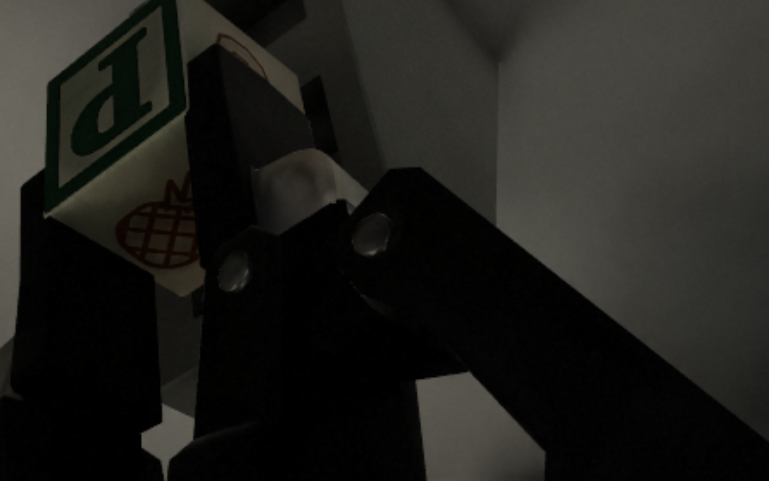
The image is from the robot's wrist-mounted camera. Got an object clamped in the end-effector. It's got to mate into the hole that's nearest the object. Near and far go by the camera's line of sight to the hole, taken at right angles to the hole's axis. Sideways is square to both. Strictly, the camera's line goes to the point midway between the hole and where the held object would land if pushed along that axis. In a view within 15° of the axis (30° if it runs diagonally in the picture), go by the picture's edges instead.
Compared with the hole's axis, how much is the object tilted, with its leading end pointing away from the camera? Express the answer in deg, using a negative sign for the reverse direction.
-1

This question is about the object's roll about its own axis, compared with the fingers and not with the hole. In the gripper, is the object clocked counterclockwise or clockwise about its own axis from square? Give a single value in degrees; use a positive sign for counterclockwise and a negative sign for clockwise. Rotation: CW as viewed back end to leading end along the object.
0

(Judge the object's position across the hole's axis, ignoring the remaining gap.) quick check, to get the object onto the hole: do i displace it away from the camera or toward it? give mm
away from the camera, 3.3 mm

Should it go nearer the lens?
No

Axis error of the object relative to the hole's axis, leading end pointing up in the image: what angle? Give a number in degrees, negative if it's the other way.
1

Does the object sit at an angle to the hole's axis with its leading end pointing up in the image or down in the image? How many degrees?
up, 1 degree
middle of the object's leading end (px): (243, 185)
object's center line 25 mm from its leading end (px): (132, 109)
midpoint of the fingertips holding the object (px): (164, 145)
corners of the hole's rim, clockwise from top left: (179, 172), (320, 73), (354, 217), (193, 320)
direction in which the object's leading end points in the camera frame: [0.62, 0.48, 0.62]
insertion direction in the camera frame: [0.61, 0.48, 0.63]
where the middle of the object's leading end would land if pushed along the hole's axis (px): (267, 201)
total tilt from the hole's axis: 1 degree
